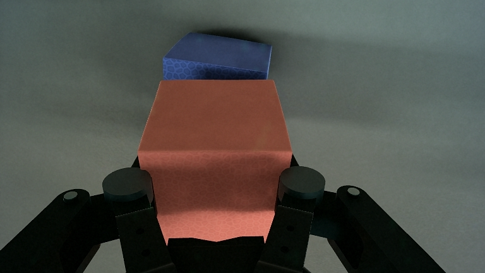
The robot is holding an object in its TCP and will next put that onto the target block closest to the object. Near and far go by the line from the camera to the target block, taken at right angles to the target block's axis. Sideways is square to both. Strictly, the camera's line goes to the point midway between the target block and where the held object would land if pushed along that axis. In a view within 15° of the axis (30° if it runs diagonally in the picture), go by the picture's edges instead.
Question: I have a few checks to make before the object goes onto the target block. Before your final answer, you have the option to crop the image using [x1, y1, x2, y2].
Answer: [100, 23, 350, 273]
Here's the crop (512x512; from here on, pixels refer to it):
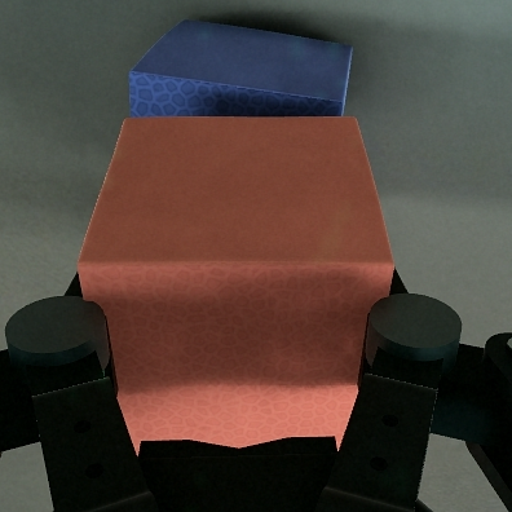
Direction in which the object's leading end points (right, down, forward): [-0.06, -0.61, 0.79]
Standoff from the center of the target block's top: 9.7 mm
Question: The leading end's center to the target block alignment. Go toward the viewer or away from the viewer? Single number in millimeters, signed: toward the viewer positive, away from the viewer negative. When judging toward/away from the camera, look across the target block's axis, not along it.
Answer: 0.9
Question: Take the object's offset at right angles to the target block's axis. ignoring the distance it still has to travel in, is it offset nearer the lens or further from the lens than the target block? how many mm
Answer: further from the lens, 0.9 mm
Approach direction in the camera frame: [0.13, -0.50, 0.86]
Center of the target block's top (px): (228, 183)
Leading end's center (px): (239, 209)
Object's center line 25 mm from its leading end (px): (240, 266)
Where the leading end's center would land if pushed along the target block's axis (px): (246, 194)
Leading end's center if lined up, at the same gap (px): (221, 198)
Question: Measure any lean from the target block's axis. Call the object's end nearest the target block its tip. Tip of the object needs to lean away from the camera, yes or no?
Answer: Yes
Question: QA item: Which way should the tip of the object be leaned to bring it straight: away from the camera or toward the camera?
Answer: The tip should be leaned 2° away from the camera.
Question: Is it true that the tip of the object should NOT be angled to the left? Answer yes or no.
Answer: yes
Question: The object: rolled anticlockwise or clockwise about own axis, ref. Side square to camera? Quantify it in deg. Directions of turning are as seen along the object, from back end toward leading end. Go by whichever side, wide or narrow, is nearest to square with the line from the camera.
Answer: 0°
